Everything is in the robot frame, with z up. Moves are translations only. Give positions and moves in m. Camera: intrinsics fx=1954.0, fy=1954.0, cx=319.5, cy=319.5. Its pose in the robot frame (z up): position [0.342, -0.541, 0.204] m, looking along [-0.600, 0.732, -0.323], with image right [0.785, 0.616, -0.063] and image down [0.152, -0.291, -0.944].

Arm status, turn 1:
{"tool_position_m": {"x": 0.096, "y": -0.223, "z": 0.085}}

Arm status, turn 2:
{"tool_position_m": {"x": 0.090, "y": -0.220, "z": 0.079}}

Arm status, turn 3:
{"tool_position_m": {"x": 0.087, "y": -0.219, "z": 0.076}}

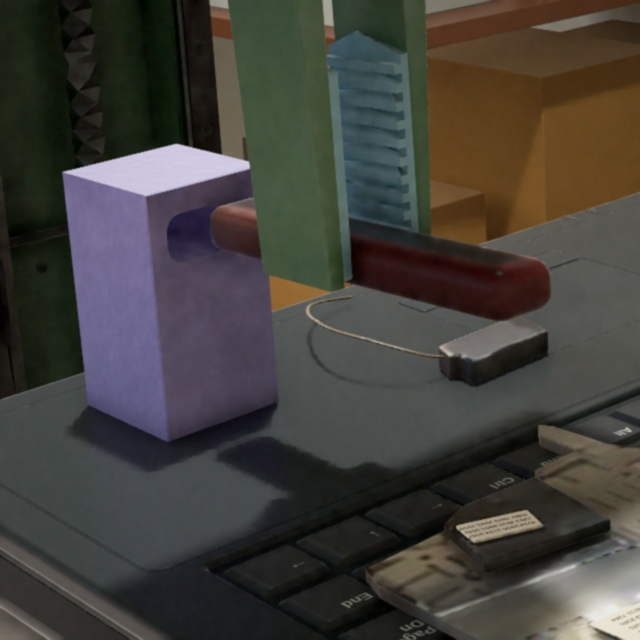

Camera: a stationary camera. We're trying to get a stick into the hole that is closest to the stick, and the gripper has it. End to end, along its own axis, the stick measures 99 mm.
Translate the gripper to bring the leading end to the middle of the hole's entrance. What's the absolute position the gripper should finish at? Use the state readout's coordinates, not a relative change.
{"x": 0.082, "y": -0.225, "z": 0.074}
